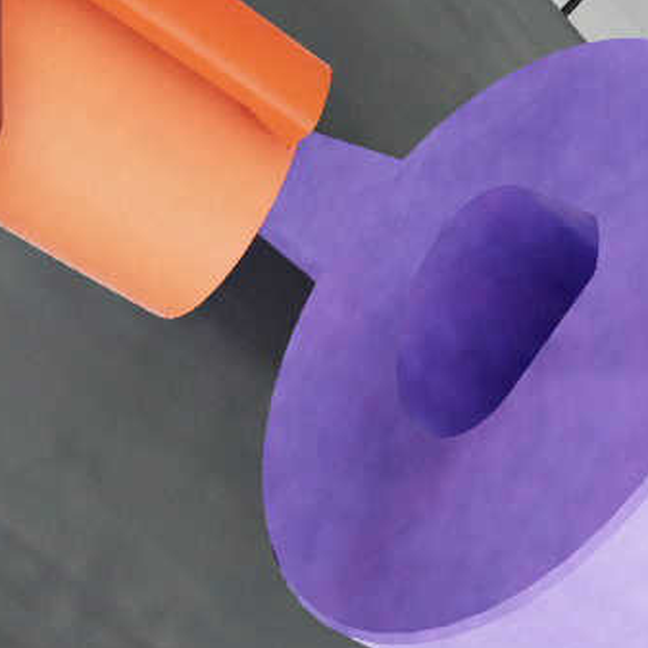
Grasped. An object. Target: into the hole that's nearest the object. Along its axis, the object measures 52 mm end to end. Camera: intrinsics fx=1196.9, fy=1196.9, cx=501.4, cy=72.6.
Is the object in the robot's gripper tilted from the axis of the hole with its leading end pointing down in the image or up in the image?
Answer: up
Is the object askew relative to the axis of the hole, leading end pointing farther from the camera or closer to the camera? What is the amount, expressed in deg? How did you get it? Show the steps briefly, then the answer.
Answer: If it were straight, the object would be seen about 68° from end-on
It's seen about 71° from end-on
Its rear end leans 71 - 68 = 3° farther from the camera, so its leading end points closer to the camera
Final answer: closer, 3°
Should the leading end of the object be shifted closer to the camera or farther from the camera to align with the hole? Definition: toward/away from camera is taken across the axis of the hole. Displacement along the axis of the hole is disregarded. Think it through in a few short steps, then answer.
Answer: Leading end at x=238, y=177, hole at x=482, y=297
Gap along the axis ≈ 26.4 mm
Pushed straight in, it lands at x=485, y=350
Its miss has a component of 32.9 px closer to the camera
Scale that way ≈ 6.97 px/mm
Offset = 32.9 / 6.97 = 4.7 mm
Final answer: farther
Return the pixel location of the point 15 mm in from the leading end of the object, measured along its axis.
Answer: x=56, y=58
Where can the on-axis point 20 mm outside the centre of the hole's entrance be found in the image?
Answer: x=309, y=171
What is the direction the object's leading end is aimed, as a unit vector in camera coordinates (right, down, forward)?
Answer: [0.70, 0.56, 0.45]
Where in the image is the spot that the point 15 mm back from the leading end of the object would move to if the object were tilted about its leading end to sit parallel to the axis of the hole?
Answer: x=62, y=53
